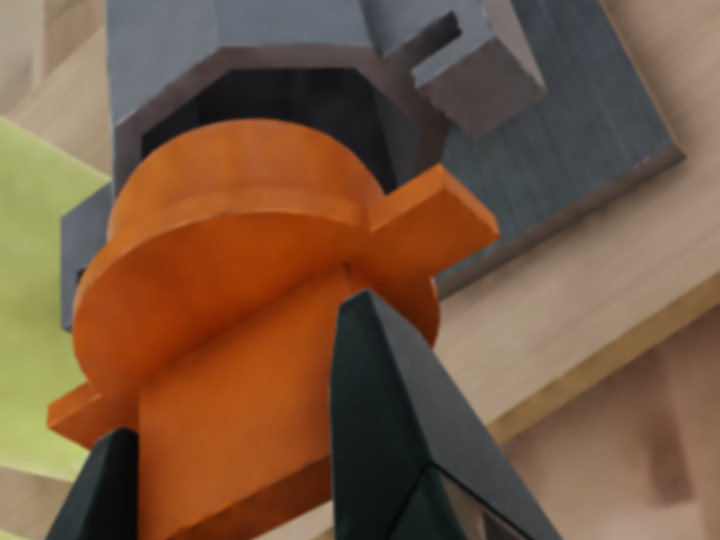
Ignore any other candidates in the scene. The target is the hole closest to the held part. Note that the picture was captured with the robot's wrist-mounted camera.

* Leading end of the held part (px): (249,216)
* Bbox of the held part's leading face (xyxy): [115, 114, 379, 302]
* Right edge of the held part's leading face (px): (380,199)
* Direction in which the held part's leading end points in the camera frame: [-0.08, -0.72, 0.69]
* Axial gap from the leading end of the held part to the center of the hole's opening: 9.7 mm
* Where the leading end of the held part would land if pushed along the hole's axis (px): (241,166)

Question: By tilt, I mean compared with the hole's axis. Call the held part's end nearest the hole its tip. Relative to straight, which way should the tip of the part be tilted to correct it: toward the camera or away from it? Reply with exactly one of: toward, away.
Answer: toward

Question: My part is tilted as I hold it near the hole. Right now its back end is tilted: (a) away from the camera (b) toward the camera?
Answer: b

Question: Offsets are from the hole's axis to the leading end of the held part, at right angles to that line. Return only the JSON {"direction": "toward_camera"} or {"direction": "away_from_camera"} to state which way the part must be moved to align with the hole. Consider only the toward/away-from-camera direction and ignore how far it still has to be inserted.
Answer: {"direction": "away_from_camera"}

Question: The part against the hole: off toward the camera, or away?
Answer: toward the camera

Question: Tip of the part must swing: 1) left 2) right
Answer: 1

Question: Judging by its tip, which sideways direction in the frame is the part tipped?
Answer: Right
